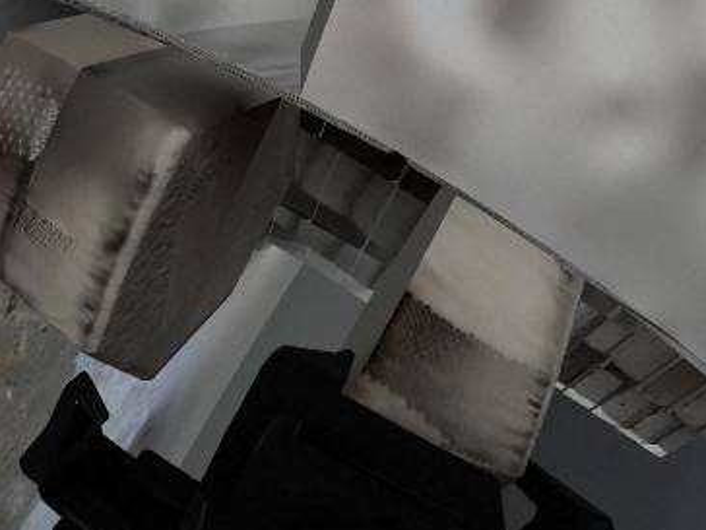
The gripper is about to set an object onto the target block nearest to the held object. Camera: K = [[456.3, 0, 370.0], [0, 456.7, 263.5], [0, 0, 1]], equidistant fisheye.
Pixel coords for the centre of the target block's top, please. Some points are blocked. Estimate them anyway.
(217, 242)
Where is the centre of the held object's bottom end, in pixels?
(361, 326)
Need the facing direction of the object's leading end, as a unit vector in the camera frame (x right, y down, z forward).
[-0.86, -0.52, 0.00]
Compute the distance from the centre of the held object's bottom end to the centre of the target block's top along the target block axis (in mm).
102
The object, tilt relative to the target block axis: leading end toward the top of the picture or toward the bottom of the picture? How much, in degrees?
1 degree up
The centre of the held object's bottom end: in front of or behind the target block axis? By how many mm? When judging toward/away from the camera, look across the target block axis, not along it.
Unclear from this view: somewhere between 27 mm in front and 11 mm in front. I'd look again from closer, or from another side.
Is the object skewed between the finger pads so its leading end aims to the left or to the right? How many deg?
90 degrees left
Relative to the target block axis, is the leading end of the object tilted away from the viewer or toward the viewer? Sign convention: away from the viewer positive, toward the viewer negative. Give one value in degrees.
-1
